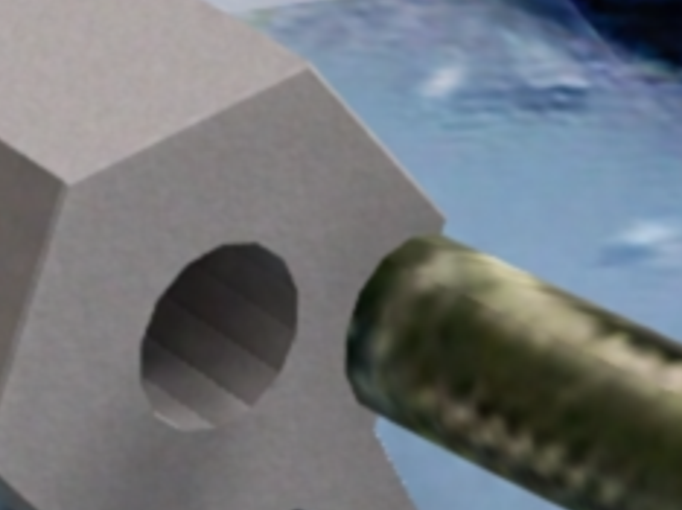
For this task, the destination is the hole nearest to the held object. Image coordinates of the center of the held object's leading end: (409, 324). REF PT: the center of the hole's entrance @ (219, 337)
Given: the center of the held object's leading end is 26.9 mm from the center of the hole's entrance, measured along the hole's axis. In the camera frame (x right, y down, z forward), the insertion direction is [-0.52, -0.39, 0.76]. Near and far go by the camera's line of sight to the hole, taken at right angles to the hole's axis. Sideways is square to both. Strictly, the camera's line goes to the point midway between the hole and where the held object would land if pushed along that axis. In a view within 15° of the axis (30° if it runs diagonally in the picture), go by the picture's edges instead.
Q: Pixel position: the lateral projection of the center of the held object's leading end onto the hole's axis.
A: (342, 419)

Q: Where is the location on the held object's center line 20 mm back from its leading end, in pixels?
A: (520, 377)

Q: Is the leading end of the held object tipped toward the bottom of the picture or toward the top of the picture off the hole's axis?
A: Down

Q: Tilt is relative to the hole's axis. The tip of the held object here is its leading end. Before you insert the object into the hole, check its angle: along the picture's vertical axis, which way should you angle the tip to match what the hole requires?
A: Up

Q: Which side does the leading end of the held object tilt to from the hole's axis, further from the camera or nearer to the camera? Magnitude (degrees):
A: 3° nearer

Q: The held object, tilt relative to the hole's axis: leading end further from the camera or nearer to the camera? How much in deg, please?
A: 3° nearer

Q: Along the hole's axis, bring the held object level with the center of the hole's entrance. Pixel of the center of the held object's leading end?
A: (284, 245)

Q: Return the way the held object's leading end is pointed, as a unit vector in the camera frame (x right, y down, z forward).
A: [-0.60, -0.33, 0.72]

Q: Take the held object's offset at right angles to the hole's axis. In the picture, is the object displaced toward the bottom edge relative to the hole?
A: No

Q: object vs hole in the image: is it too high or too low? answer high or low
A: high

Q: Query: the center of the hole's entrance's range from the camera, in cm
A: 59.8 cm

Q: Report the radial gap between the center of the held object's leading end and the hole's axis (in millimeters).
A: 15.2
